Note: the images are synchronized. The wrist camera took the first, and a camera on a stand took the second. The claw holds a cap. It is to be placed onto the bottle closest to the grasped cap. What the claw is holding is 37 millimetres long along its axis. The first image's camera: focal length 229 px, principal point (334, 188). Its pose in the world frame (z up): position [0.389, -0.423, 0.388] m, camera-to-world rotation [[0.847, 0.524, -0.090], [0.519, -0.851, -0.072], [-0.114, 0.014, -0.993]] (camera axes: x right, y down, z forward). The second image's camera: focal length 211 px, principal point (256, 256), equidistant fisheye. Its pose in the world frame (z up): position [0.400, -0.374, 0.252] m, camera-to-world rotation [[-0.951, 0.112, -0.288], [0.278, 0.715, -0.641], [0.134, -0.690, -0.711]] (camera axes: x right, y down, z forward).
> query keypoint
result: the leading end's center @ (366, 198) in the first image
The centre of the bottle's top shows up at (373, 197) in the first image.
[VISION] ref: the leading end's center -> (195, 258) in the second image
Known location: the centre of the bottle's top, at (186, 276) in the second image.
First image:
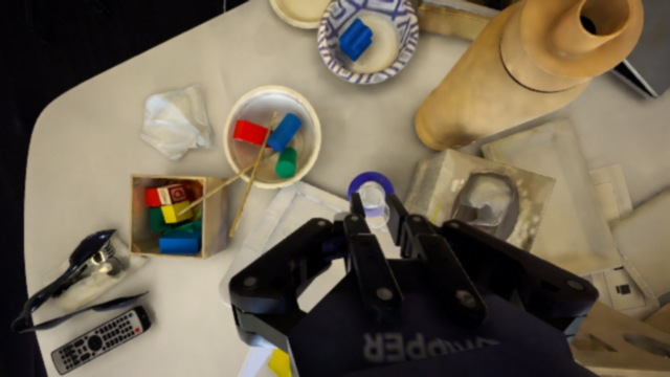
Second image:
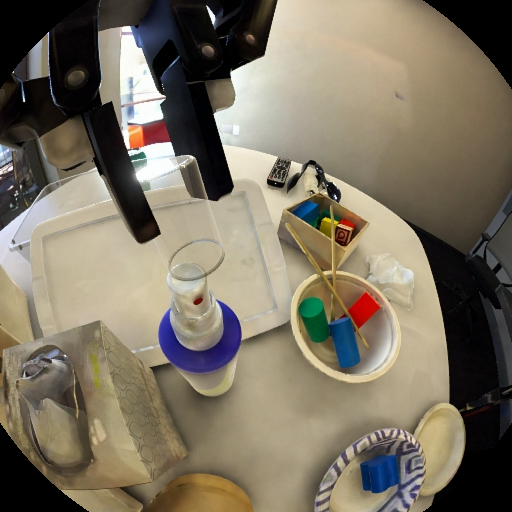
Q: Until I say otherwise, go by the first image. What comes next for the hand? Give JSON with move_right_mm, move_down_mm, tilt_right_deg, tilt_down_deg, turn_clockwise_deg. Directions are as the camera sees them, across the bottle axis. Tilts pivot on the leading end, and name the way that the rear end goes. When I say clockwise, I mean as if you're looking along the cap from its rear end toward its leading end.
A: {"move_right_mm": 6.0, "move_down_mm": -1.2, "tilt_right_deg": -7, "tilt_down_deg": -14, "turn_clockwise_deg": 0}
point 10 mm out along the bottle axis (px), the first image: (374, 197)
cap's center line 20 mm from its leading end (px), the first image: (370, 206)
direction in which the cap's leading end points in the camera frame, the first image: [-0.02, -0.25, 0.97]
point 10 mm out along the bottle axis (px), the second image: (183, 258)
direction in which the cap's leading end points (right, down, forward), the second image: [0.13, 0.74, 0.66]
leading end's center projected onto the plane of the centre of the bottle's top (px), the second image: (196, 267)
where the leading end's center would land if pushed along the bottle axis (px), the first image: (366, 198)

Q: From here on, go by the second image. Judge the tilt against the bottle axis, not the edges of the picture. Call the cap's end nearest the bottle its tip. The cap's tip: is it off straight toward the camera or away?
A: Toward, by 9°.

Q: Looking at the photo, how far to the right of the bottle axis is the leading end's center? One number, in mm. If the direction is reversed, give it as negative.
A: 5
